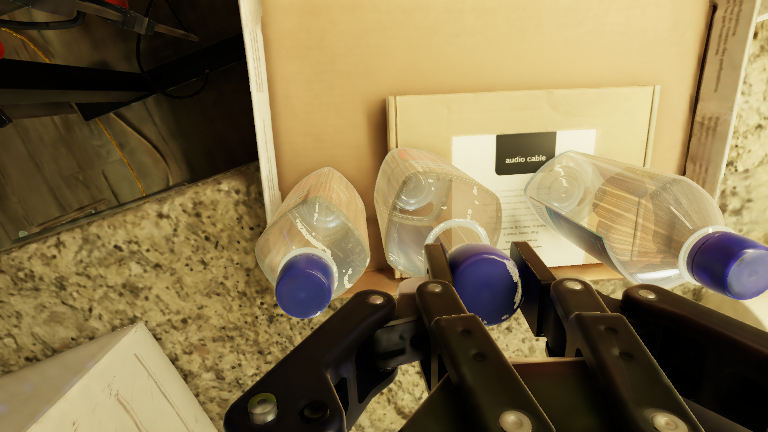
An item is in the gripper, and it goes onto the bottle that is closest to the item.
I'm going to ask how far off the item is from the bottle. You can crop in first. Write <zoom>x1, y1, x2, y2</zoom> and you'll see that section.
<zoom>430, 220, 530, 320</zoom>
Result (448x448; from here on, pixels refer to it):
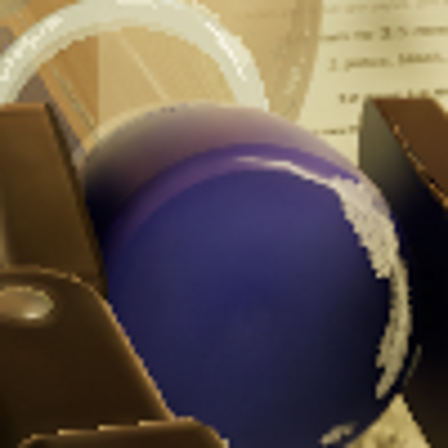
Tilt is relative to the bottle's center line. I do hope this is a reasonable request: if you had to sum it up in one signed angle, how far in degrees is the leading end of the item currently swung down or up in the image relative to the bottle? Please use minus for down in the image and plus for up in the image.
-11.5°
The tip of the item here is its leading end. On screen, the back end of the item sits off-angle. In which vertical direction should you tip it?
Down
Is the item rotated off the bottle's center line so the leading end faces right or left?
right
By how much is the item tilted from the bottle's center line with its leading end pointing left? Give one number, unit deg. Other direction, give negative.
-5.0
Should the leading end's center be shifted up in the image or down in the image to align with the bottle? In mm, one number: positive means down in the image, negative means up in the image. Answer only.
0
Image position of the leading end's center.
(199, 254)
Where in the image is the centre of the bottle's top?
(166, 209)
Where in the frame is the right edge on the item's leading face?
(358, 252)
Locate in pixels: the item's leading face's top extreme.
(203, 97)
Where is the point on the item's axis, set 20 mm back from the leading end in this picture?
(251, 311)
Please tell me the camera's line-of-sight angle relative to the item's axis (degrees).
18.1 degrees
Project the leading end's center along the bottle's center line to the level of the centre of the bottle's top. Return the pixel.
(167, 207)
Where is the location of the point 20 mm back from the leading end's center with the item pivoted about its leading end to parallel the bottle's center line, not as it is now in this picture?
(270, 357)
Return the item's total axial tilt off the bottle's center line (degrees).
12.6 degrees
